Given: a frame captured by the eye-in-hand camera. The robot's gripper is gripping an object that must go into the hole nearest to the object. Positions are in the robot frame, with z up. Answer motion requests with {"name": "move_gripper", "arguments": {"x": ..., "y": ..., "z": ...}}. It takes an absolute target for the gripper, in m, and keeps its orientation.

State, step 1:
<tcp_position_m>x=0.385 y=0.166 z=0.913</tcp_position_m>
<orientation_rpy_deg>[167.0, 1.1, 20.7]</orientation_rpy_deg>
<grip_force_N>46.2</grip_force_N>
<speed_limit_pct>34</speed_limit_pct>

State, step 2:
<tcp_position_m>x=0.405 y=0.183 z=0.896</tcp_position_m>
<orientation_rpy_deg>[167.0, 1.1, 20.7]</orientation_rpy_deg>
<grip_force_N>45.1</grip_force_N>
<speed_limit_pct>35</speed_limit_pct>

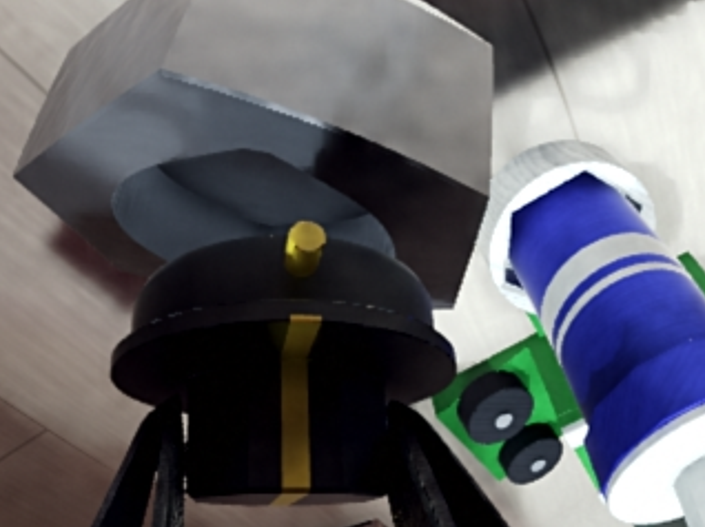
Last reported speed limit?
35%

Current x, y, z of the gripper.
x=0.405 y=0.183 z=0.896

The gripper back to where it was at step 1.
{"name": "move_gripper", "arguments": {"x": 0.385, "y": 0.166, "z": 0.913}}

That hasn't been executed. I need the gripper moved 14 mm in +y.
{"name": "move_gripper", "arguments": {"x": 0.405, "y": 0.197, "z": 0.896}}
